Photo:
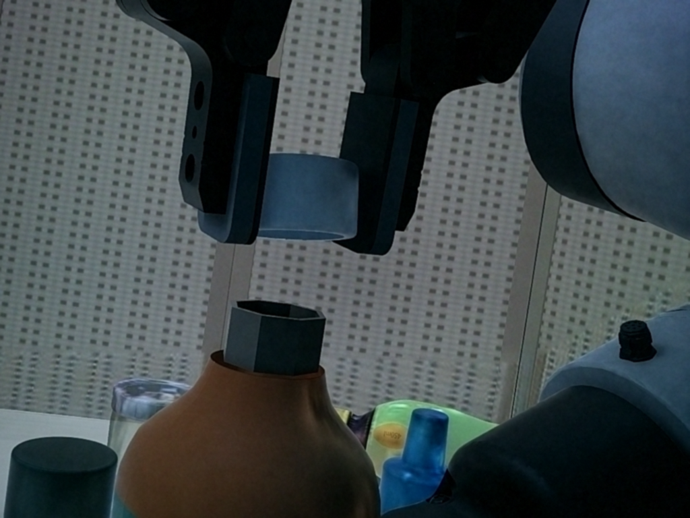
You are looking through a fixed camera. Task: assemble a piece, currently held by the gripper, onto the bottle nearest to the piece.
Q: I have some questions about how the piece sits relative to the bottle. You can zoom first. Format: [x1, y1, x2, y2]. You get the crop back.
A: [170, 110, 430, 370]
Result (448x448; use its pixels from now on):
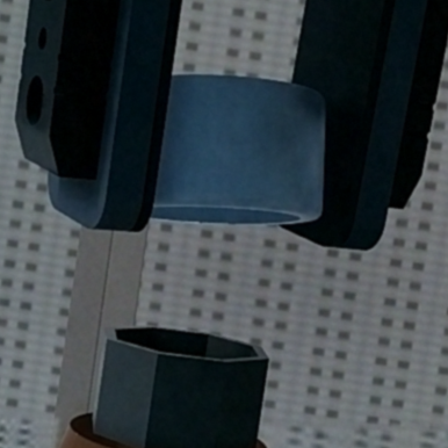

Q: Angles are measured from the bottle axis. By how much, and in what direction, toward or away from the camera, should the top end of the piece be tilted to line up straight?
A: 11° toward the camera

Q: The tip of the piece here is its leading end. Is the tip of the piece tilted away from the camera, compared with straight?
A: No

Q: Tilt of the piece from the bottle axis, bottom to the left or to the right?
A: Right

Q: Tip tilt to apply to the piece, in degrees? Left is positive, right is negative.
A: +6°

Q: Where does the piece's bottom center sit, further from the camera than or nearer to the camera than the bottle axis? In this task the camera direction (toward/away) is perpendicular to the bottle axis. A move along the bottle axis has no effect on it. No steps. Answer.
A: Nearer

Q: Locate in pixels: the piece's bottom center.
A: (214, 215)

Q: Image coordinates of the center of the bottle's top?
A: (186, 342)

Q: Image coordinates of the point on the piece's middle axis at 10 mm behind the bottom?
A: (217, 143)

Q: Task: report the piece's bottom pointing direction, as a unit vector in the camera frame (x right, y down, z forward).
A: [-0.03, 1.00, -0.07]

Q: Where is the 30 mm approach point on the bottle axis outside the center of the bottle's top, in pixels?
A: (216, 130)

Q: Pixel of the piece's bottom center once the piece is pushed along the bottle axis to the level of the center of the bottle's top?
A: (195, 347)
